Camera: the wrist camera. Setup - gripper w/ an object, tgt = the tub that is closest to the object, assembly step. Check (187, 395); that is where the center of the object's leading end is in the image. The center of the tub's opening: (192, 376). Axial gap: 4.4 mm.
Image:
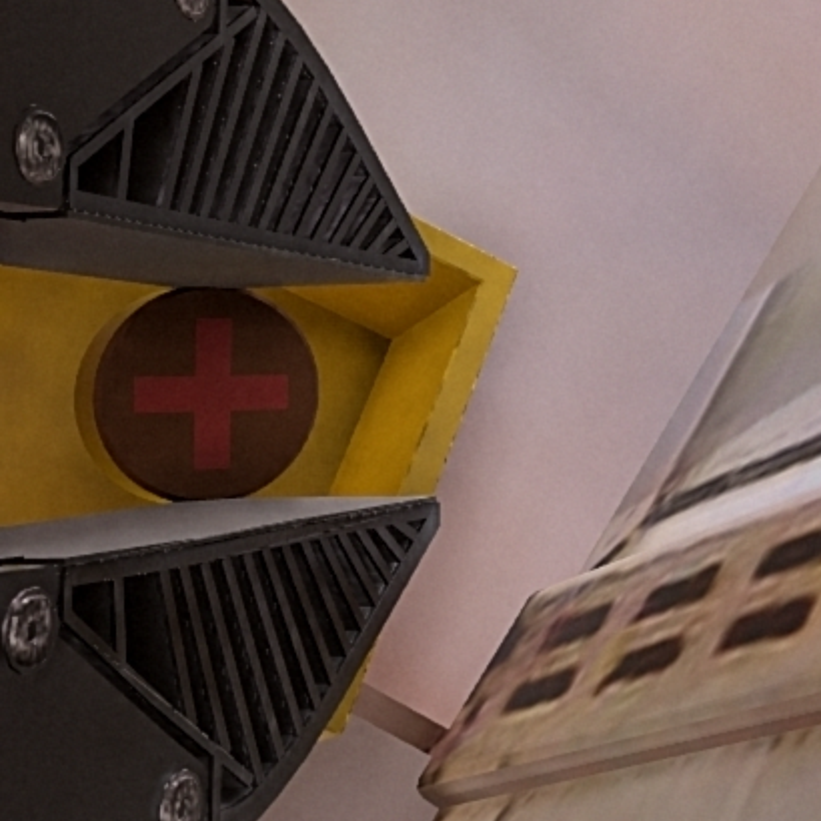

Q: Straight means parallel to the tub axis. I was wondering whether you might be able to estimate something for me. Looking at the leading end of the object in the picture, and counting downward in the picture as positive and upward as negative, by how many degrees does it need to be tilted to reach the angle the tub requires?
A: +12.0°
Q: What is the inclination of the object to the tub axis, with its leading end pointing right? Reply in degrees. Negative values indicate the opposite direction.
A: -4.9
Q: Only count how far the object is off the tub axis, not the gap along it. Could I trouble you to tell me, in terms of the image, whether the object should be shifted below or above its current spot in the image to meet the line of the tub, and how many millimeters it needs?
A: Above, 3.6 mm
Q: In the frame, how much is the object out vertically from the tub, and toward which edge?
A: 3.6 mm, toward the bottom edge
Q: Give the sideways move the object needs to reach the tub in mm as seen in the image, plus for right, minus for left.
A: +1.3 mm
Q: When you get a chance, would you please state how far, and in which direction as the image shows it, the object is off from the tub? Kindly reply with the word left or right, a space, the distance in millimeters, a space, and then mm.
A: left 1.3 mm
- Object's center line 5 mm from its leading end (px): (205, 393)
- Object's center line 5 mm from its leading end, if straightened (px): (203, 383)
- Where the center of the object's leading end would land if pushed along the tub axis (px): (174, 405)
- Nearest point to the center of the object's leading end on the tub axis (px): (206, 366)
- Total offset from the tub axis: 3.8 mm
